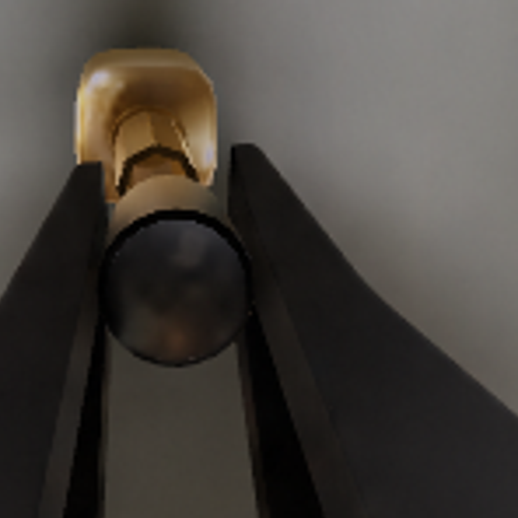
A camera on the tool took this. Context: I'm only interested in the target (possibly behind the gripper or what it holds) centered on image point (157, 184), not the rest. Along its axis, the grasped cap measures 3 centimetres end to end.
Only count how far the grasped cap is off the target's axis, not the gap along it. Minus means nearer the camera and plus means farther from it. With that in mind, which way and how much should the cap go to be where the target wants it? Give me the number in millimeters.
-3.7 mm
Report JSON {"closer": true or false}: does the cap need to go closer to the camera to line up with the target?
{"closer": true}
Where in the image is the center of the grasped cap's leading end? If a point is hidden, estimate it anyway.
(169, 234)
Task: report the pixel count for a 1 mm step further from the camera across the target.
6.8
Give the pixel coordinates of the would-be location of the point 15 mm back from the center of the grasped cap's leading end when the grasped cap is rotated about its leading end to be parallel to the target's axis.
(178, 276)
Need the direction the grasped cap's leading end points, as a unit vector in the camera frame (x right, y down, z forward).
[-0.05, -0.01, 1.00]
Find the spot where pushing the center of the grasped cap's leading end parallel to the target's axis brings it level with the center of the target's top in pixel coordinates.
(163, 208)
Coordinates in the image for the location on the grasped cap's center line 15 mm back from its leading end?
(172, 258)
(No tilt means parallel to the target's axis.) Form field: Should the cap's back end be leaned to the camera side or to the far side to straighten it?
The back end should be leaned 9° to the far side.
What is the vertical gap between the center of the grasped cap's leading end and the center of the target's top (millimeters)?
11.2
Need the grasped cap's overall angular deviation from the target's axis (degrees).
9
